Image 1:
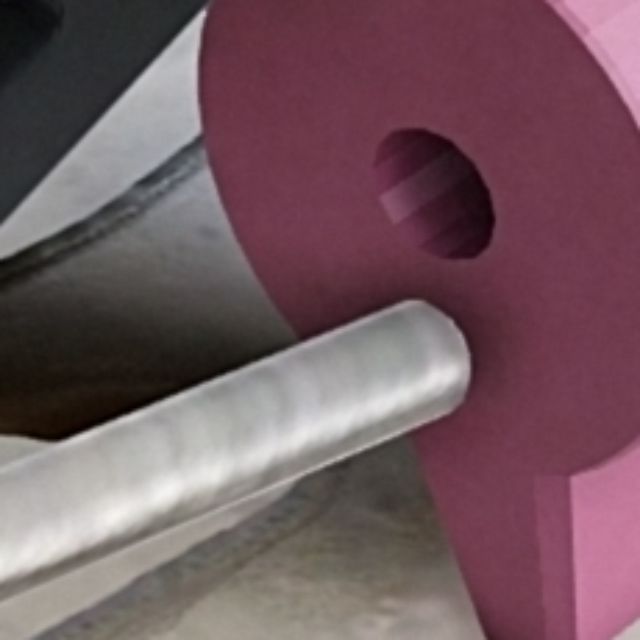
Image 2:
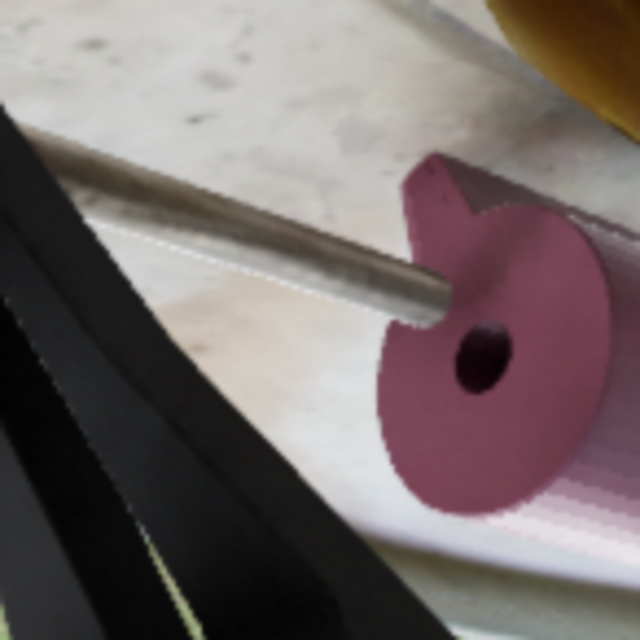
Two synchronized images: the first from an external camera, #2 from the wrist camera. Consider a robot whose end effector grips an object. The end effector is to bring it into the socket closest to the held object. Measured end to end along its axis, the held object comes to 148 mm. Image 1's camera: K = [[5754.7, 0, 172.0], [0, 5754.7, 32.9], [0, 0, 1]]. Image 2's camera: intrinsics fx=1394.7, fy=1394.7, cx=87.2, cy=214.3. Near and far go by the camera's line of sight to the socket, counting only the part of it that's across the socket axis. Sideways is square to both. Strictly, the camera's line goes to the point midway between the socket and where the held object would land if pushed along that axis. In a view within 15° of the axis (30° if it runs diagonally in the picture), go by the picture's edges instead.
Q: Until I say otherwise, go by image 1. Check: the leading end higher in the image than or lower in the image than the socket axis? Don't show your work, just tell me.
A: Lower

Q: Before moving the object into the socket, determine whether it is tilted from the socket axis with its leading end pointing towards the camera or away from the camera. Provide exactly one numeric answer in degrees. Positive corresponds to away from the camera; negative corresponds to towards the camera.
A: -2.1

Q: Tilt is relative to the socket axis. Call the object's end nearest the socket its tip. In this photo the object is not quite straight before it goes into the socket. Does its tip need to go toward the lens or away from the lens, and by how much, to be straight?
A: Away from the lens, 2.1°

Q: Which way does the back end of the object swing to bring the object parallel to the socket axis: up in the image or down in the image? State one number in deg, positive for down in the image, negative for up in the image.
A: +10.5

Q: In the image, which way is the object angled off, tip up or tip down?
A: Tip down
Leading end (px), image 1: (443, 350)
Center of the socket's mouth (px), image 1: (433, 194)
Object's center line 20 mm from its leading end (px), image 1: (200, 447)
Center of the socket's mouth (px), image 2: (482, 356)
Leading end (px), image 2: (434, 301)
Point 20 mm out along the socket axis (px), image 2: (359, 315)
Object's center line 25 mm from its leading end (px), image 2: (305, 252)
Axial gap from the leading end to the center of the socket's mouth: 3.5 mm
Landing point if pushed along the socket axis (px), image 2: (454, 308)
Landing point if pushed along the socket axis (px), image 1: (477, 326)

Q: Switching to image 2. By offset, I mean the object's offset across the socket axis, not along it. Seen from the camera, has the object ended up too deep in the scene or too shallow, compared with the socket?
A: Too deep

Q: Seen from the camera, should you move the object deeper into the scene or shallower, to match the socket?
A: Shallower
